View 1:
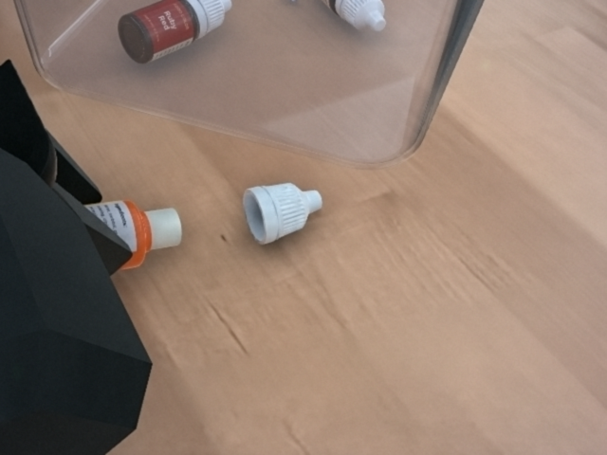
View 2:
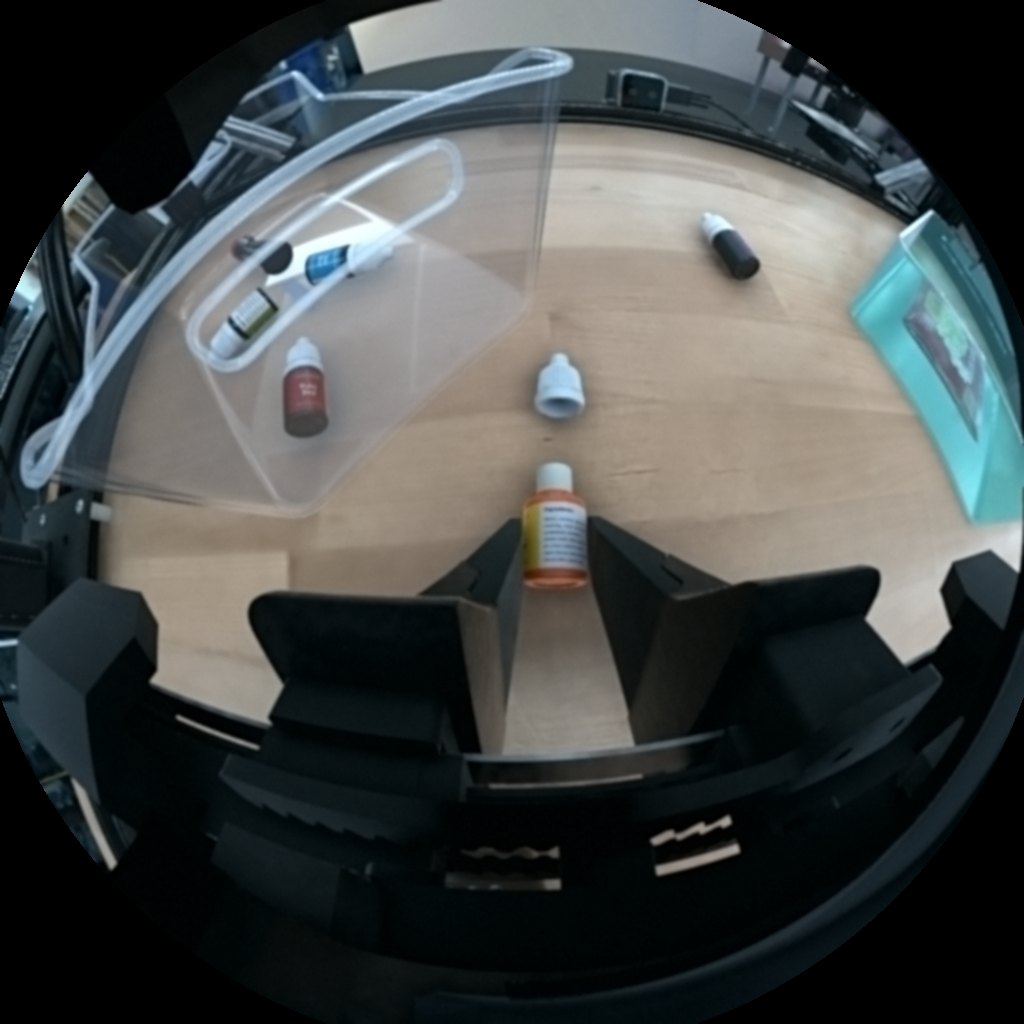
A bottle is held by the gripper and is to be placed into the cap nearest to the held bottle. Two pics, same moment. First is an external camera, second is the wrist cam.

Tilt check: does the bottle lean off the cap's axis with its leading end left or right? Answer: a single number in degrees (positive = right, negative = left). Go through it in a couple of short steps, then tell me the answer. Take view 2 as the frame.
Leading end at (554, 471)
30 mm back along its center line: (554, 563)
If it were straight, that would be at (551, 565)
The difference has a component of 3.2 px right
At about 3.35 px/mm, that's 3.2 / 3.35 = 1.0 mm
Its rear end leans asin(1.0 / 30) = 2° that way, so its leading end points left
Answer: -2
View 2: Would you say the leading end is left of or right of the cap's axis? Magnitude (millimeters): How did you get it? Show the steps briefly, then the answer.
Leading end at (554, 471), cap at (559, 408)
Gap along the axis ≈ 24.2 mm
Pushed straight in, it lands at (554, 403)
Its miss has a component of 4.8 px left
Scale that way ≈ 2.9 px/mm
Offset = 4.8 / 2.9 = 1.7 mm
Answer: Left, 1.7 mm
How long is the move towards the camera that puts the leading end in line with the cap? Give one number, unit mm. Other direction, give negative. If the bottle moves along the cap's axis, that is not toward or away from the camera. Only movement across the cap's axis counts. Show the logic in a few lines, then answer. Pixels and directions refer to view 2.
View 2: leading end at (554, 471), cap at (559, 408)
View 1: leading end at (174, 226), cap at (254, 217)
Let g be the gap along the axis, d the offset away from view 2's camera, and s the offset to the right in view 2
s ≈ -1.7 mm
In view 2 it looks 20.2 mm out along the axis: 0.89 g + 0.45 d = 20.2
In view 1 it looks -3.4 mm across the axis (down is positive): 0.7 d + 0.72 s = -3.4
Solving: g = 24.3 mm, d = -3.1 mm
Answer: -3.1
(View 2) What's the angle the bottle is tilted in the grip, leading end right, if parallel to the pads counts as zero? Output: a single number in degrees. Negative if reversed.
3
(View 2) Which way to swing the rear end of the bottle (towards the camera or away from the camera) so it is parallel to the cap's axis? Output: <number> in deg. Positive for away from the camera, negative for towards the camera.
10
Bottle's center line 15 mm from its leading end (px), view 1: (122, 234)
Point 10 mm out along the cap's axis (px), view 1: (222, 225)
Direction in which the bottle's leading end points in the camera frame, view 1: [0.85, -0.15, 0.51]
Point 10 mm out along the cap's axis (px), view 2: (559, 434)
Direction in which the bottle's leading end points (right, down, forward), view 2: [0.03, -0.93, 0.36]
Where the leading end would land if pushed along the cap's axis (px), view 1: (252, 205)
